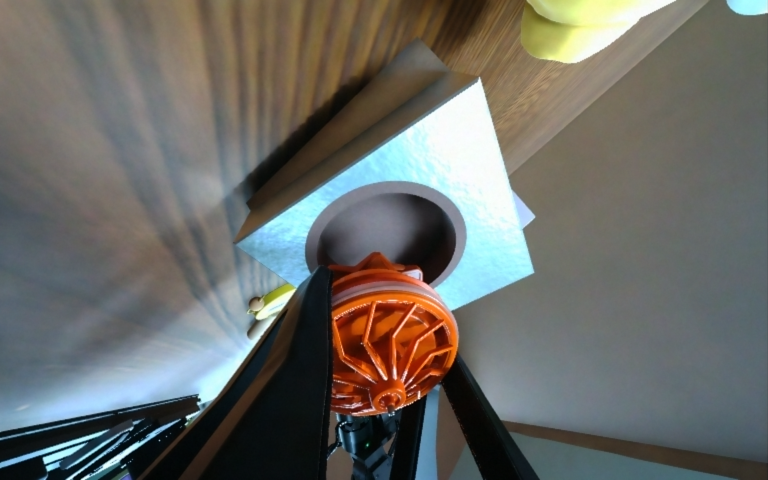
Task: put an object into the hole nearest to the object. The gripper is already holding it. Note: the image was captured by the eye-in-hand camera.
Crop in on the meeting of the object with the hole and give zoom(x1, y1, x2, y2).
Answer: zoom(140, 20, 600, 480)
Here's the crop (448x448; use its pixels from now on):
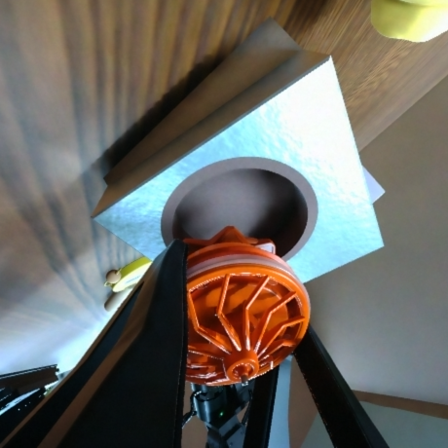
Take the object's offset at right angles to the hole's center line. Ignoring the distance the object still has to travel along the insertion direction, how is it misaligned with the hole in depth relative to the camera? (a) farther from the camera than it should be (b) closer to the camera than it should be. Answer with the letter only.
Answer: a
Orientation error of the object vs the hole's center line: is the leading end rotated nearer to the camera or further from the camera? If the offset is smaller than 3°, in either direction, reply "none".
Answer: further
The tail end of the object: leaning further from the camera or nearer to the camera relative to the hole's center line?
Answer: nearer
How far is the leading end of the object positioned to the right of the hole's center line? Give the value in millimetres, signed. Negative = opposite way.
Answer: -10.8
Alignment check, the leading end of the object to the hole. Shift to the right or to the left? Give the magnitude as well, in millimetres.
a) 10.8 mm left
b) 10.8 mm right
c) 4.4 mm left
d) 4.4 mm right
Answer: b
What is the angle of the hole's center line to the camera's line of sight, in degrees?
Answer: 42.8°
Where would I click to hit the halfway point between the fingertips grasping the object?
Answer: (235, 286)
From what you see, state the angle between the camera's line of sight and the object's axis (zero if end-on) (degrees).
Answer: 40.4°
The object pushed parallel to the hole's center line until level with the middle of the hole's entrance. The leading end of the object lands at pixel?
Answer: (220, 256)
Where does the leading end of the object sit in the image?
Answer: (223, 282)
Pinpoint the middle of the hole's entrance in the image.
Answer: (242, 229)
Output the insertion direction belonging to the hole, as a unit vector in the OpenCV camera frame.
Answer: [-0.14, -0.61, 0.78]
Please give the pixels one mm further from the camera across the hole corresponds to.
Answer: 1.8
